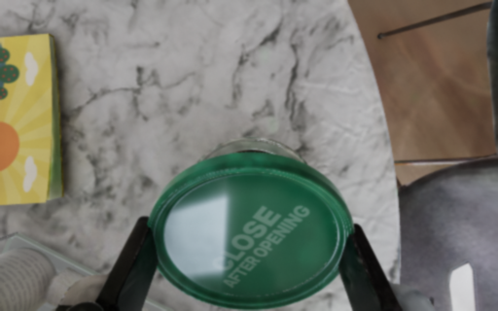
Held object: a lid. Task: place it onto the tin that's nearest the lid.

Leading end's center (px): (250, 238)
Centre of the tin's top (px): (251, 207)
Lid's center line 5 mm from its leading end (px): (250, 247)
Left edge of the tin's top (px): (180, 207)
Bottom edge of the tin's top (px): (251, 277)
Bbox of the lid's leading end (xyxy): [150, 151, 350, 297]
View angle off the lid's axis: 47°
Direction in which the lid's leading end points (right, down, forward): [0.00, -0.50, 0.87]
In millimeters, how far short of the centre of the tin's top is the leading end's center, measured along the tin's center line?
Unclear from nearly end-on: about 35 to 52 mm. A look from the side would settle it.
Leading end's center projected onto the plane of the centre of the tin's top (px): (251, 213)
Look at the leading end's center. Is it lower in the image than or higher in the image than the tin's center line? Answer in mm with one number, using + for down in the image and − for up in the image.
+4
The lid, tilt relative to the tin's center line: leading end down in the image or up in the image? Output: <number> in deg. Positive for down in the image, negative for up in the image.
-27
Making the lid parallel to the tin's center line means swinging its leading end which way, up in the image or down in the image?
Down
